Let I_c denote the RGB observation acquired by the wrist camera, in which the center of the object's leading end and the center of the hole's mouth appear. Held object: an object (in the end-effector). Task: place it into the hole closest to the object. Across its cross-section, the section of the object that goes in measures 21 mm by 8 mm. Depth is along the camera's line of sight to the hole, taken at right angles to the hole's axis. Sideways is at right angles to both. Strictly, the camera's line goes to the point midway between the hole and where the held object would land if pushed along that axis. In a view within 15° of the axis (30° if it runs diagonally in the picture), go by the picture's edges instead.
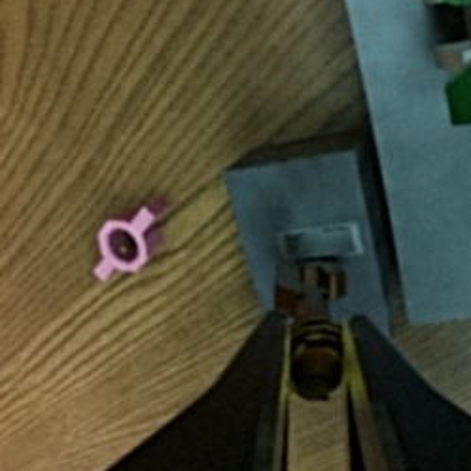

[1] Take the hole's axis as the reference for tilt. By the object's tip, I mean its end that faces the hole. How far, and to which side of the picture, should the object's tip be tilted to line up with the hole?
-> 7.0° to the right
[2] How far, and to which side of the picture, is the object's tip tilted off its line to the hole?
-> 7.0° to the left
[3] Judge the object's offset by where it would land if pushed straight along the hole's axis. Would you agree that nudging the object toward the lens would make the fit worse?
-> No
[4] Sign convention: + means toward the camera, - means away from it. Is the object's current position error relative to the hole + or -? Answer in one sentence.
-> The error is -.
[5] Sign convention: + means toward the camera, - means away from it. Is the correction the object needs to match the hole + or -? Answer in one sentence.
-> The correction is +.
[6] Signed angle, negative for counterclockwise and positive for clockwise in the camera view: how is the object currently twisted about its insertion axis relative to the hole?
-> 11.5°
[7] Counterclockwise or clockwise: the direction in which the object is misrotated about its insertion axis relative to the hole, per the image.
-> clockwise
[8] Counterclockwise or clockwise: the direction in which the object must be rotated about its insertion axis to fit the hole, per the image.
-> counterclockwise
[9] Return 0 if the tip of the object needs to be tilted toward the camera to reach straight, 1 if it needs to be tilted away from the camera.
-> 0
